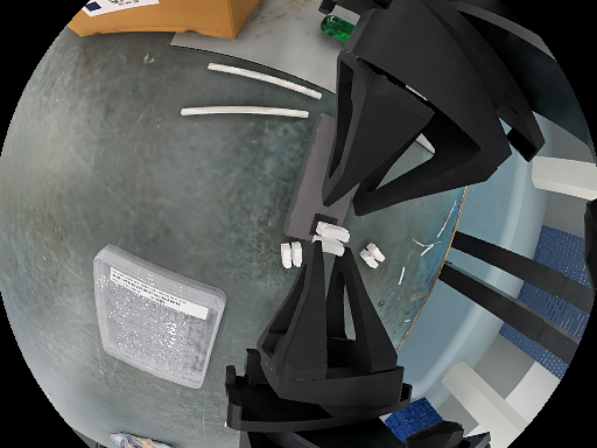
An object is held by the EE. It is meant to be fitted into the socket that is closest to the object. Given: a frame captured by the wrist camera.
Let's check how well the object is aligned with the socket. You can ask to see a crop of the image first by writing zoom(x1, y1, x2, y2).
zoom(230, 180, 350, 300)
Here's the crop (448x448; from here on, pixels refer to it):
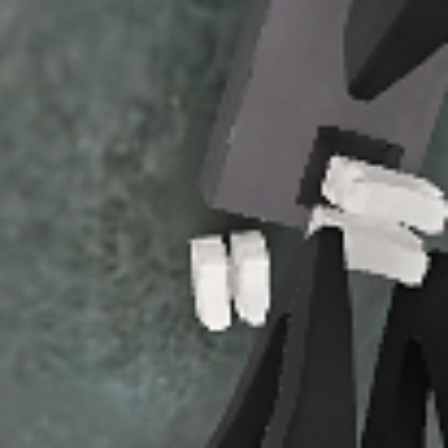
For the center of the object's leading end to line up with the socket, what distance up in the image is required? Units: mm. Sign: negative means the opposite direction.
-0.9
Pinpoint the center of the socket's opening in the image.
[351, 175]
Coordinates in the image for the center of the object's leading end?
[365, 210]
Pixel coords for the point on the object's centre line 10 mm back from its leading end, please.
[383, 228]
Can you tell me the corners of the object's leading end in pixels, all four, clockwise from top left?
[332, 153], [425, 179], [395, 263], [302, 241]
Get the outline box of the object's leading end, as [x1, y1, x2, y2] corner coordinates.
[302, 153, 425, 263]
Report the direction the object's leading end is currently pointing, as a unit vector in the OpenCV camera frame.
[-0.19, -0.25, 0.95]
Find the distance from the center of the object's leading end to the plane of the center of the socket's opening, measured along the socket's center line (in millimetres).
28.8
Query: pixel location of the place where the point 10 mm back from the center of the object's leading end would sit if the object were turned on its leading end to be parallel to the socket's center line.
[384, 226]
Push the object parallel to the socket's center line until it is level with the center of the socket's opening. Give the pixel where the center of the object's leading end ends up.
[321, 172]
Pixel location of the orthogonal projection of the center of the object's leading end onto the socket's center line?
[399, 212]
